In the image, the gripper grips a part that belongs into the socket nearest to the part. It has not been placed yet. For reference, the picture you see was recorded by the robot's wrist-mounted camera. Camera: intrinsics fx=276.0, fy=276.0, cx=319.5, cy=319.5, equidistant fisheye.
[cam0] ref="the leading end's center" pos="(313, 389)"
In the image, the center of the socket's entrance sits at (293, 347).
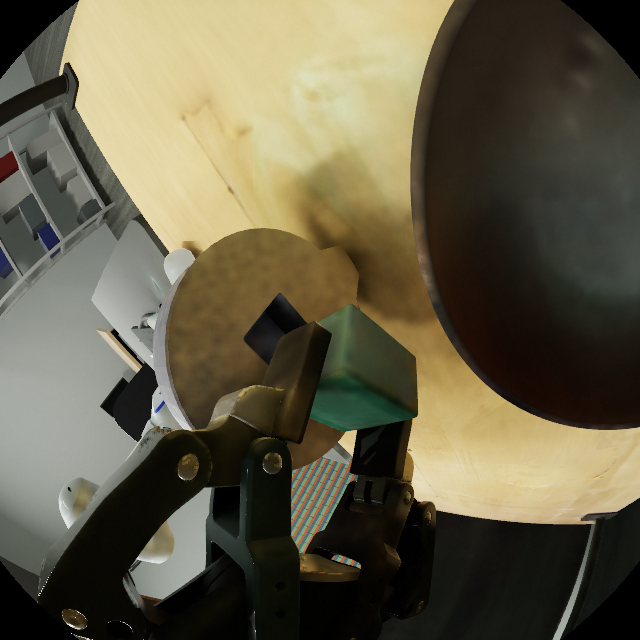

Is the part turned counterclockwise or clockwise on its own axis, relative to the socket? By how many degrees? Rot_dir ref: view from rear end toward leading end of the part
Counterclockwise, 12°
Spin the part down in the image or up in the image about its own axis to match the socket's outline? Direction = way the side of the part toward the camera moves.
Up
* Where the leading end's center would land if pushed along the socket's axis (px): (290, 388)
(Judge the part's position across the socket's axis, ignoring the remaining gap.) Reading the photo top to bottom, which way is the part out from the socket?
Toward the bottom
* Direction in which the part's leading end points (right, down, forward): [-0.68, 0.39, 0.62]
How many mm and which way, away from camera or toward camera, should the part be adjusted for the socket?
2 mm away from the camera.
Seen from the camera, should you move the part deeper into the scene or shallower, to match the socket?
Deeper
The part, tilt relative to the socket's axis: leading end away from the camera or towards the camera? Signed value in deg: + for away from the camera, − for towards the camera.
-1
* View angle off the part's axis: 44°
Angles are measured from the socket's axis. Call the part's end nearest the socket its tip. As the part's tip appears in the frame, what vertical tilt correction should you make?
Tip tilted up
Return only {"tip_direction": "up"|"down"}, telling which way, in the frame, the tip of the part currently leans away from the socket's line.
{"tip_direction": "down"}
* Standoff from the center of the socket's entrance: 15 mm
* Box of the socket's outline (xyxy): [242, 291, 333, 401]
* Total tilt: 15°
